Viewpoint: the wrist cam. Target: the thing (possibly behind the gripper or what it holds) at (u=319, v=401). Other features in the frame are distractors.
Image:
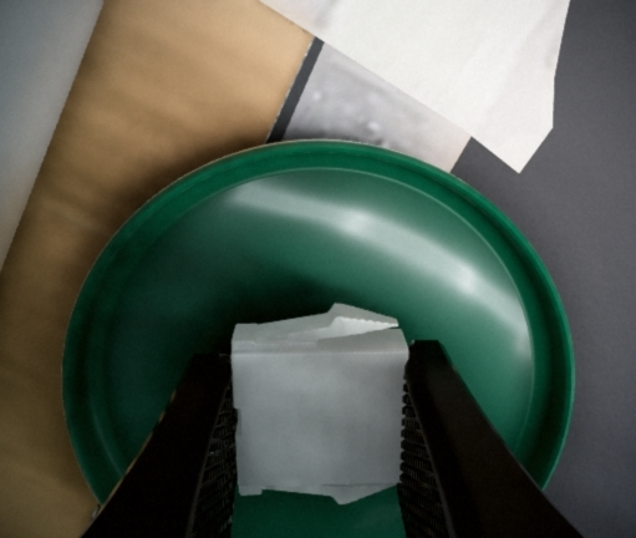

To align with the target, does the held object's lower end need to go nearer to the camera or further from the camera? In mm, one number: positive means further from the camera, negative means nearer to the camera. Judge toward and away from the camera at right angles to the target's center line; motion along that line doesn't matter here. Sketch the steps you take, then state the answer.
Leading end at [320, 393], target at [319, 401]
Gap along the axis ≈ 6.0 mm
Pushed straight in, it lands at [319, 379]
Its miss has a component of 22.1 px nearer to the camera
Scale that way ≈ 5.46 px/mm
Offset = 22.1 / 5.46 = 4.0 mm
Answer: 4.0
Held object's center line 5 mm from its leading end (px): [320, 407]
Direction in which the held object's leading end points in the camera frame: [-0.02, -0.27, 0.96]
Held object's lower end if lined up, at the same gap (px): [319, 416]
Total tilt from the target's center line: 0 degrees
